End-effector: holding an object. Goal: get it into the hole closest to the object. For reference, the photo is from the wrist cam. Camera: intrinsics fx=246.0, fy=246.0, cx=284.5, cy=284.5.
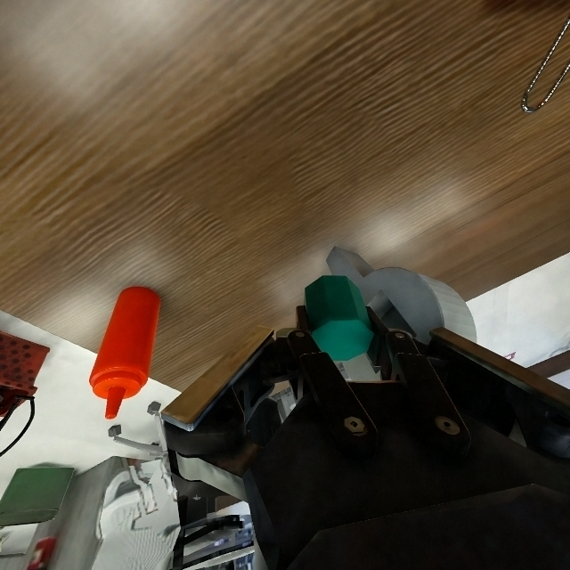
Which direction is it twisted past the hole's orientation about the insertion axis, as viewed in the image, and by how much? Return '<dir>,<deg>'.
clockwise,7

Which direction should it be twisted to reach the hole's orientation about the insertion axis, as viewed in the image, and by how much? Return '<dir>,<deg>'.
counterclockwise,7

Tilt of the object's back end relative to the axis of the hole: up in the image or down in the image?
up

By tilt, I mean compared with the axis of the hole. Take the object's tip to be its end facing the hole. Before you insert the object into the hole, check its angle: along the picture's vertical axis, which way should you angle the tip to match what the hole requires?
Up

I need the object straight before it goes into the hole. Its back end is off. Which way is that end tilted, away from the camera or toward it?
Toward the camera.

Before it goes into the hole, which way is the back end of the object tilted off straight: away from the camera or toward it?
The back end is tilted 8° toward the camera.

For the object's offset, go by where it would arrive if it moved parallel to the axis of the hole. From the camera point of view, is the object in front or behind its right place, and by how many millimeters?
Behind, 4 mm

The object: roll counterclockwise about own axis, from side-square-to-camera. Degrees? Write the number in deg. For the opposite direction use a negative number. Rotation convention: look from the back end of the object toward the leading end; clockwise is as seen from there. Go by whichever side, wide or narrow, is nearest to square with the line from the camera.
-28

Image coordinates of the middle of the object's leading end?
(351, 330)

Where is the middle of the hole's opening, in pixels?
(378, 329)

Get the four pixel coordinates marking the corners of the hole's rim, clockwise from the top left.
(380, 288), (417, 335), (375, 374), (350, 325)

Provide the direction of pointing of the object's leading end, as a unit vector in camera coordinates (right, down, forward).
[0.70, 0.56, 0.45]

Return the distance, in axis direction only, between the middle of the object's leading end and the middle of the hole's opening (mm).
20

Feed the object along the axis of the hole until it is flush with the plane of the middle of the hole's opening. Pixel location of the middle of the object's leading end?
(372, 334)

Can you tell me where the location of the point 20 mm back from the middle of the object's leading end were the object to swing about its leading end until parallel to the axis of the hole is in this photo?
(327, 326)

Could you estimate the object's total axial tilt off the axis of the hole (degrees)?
23
